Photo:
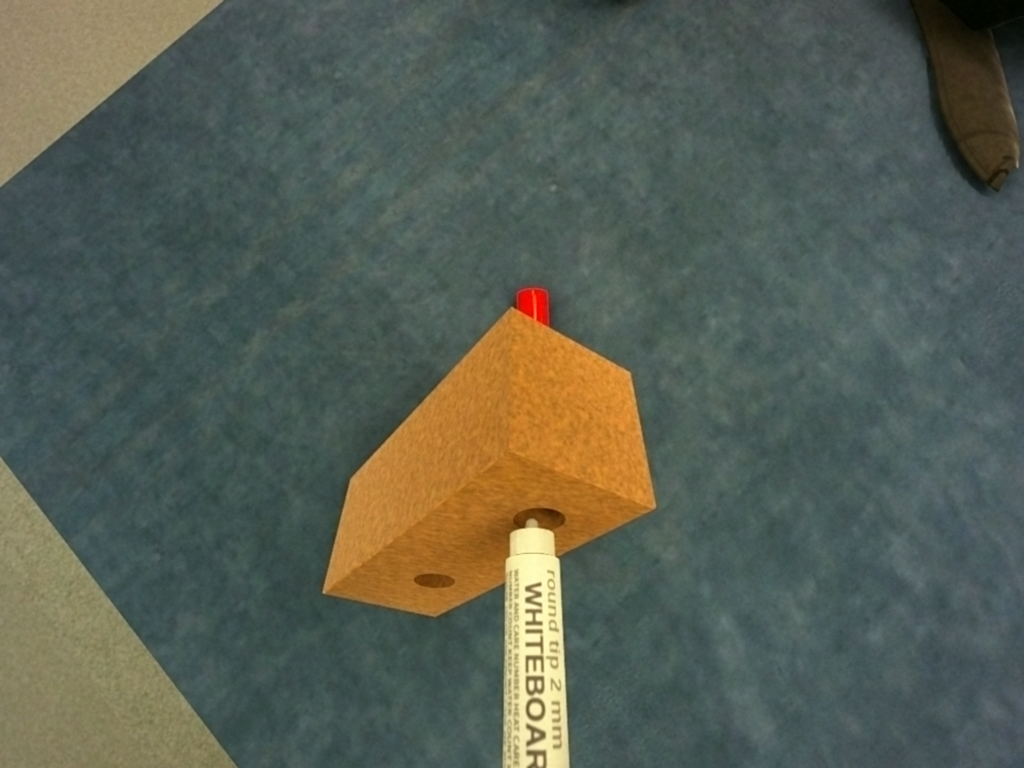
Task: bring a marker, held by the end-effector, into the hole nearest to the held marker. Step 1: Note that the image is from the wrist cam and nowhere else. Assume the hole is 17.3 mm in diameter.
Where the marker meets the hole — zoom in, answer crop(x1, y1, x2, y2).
crop(330, 380, 690, 740)
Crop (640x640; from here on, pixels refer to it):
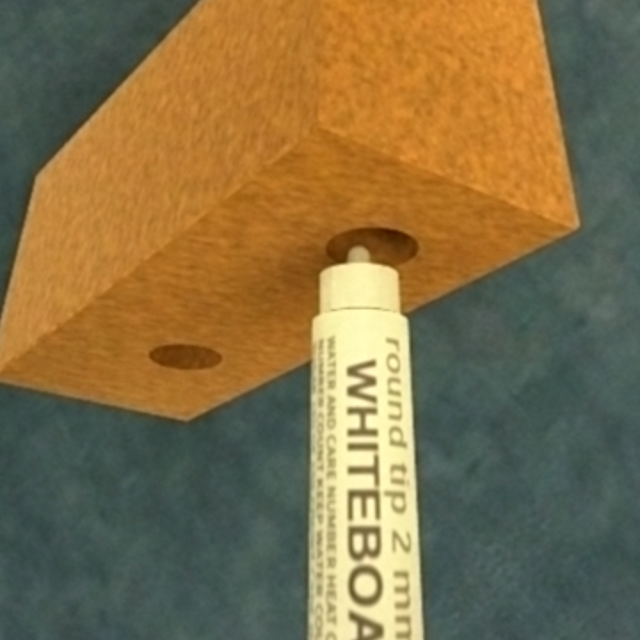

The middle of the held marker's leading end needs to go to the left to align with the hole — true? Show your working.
Leading end at (358, 246), hole at (372, 248)
Gap along the axis ≈ 2.8 mm
Pushed straight in, it lands at (358, 232)
Its miss has a component of 13.5 px to the left
Scale that way ≈ 5.51 px/mm
Offset = 13.5 / 5.51 = 2.5 mm
Answer: no

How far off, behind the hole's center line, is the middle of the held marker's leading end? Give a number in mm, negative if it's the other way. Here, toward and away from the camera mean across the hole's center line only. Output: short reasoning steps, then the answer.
Leading end at (358, 246), hole at (372, 248)
Gap along the axis ≈ 2.8 mm
Pushed straight in, it lands at (358, 232)
Its miss has a component of 16.5 px toward the viewer
Scale that way ≈ 2.5 px/mm
Offset = 16.5 / 2.5 = 6.6 mm
Answer: -6.6

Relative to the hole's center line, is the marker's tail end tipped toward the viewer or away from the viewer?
away
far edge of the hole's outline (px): (372, 268)
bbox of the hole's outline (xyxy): [325, 227, 418, 268]
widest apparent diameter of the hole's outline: 93 px
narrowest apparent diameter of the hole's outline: 41 px
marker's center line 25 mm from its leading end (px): (361, 398)
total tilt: 7 deg
